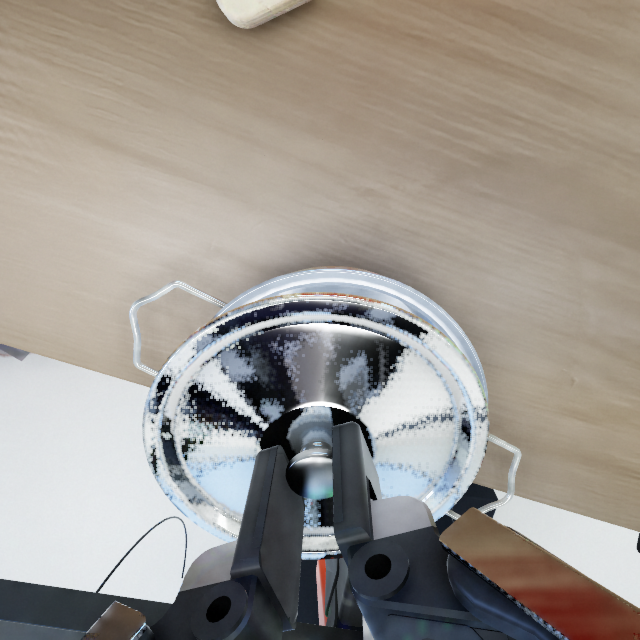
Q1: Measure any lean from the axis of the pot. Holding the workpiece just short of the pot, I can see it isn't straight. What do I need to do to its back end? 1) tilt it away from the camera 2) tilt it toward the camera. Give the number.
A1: 2

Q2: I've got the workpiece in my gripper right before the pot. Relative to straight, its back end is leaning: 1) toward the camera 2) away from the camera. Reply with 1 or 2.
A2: 2

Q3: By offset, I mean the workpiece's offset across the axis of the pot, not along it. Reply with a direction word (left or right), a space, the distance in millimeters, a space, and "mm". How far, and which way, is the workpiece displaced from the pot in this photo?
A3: left 4.1 mm

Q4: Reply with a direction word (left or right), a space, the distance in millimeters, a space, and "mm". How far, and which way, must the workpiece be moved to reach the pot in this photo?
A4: right 4.1 mm

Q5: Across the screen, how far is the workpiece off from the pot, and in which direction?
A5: 4.1 mm to the left

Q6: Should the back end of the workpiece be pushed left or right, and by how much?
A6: Left, 3.9°

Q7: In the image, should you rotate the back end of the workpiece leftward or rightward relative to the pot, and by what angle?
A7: Leftward, 3.9°

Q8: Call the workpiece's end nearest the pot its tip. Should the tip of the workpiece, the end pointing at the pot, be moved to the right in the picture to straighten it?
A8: Yes
